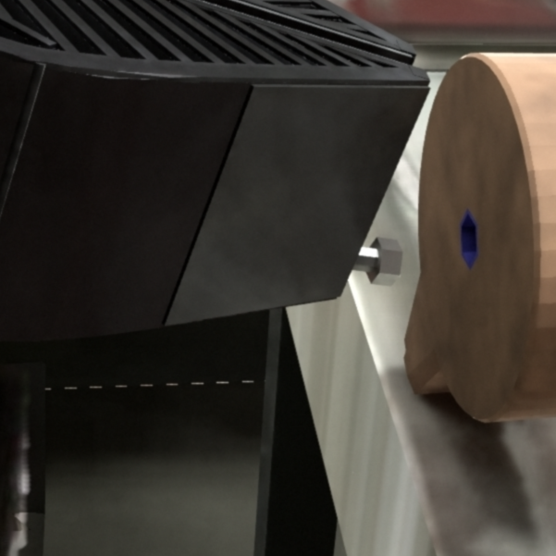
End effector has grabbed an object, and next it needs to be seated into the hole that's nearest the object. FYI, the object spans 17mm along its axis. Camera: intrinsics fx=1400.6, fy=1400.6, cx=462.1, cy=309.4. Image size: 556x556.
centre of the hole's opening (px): [468, 239]
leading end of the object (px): [394, 263]
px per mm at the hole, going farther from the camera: 2.7
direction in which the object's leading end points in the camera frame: [0.91, 0.11, 0.40]
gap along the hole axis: 11.7 mm
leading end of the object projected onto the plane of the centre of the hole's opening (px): [494, 258]
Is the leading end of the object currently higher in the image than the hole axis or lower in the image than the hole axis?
lower
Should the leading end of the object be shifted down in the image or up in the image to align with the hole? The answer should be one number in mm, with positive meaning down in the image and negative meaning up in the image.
-2.4
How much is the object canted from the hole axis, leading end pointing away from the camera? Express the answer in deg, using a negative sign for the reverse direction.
6
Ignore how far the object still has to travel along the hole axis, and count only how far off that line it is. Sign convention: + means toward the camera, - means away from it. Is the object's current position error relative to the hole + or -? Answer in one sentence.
The error is +.
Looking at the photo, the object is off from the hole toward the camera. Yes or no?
Yes
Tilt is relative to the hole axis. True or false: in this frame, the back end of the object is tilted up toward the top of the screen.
True
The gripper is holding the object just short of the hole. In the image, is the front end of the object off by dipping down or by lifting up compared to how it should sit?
down
